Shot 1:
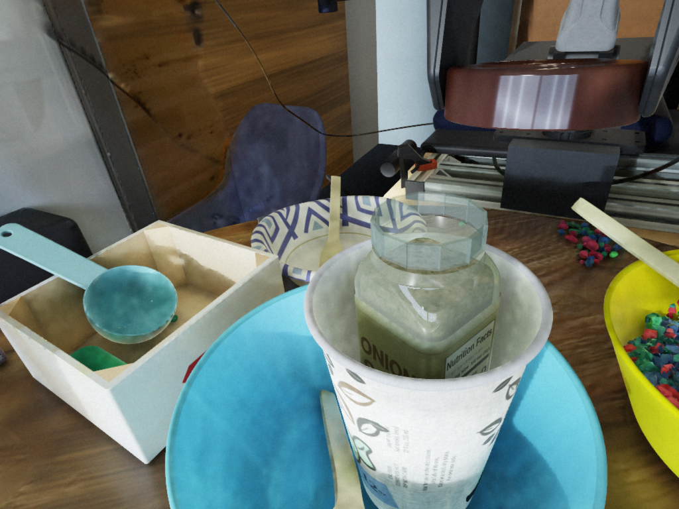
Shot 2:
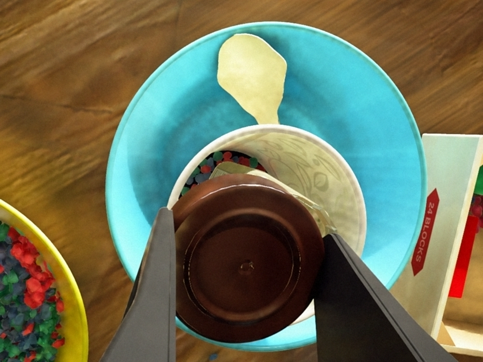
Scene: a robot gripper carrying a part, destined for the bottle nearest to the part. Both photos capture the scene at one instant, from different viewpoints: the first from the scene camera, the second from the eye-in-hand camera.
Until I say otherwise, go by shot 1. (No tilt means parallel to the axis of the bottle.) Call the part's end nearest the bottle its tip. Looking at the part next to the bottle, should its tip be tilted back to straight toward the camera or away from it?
Its tip should be tilted back away from the camera.
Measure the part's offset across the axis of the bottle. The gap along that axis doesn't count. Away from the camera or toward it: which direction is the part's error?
Toward the camera.
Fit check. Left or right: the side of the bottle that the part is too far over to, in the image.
Right
